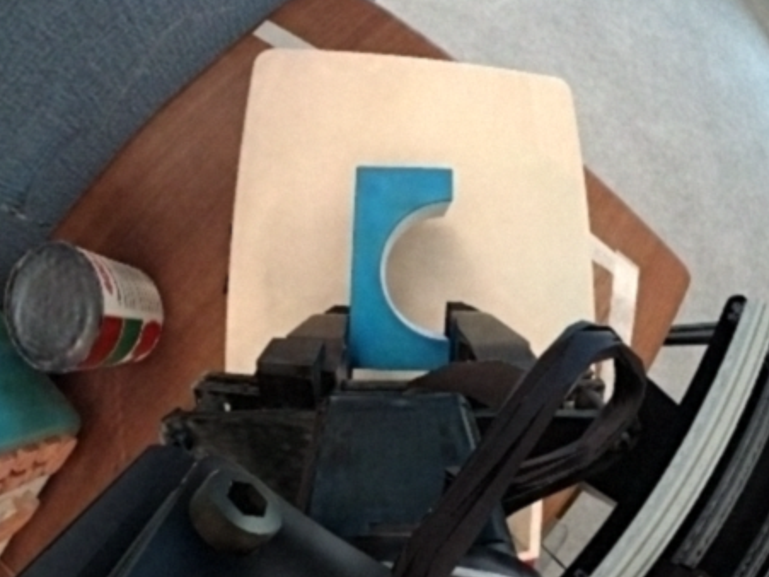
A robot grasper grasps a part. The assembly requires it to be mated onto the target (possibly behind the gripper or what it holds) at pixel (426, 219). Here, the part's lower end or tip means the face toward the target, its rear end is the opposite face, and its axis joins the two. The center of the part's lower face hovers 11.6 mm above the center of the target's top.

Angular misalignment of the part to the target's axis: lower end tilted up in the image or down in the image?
up
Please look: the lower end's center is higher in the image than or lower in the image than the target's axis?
lower
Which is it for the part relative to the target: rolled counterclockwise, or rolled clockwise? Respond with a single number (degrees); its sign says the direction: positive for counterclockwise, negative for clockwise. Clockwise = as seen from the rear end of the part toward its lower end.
-1
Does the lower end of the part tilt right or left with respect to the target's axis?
right
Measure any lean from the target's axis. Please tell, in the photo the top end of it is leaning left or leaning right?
left
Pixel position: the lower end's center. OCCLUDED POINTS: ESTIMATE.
[402, 272]
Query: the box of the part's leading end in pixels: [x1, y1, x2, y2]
[358, 188, 444, 357]
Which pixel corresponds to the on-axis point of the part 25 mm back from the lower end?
[401, 267]
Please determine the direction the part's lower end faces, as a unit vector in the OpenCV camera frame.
[0.03, 0.19, 0.98]
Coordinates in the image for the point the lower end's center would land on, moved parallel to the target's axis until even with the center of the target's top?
[397, 275]
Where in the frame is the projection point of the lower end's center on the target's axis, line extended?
[432, 211]
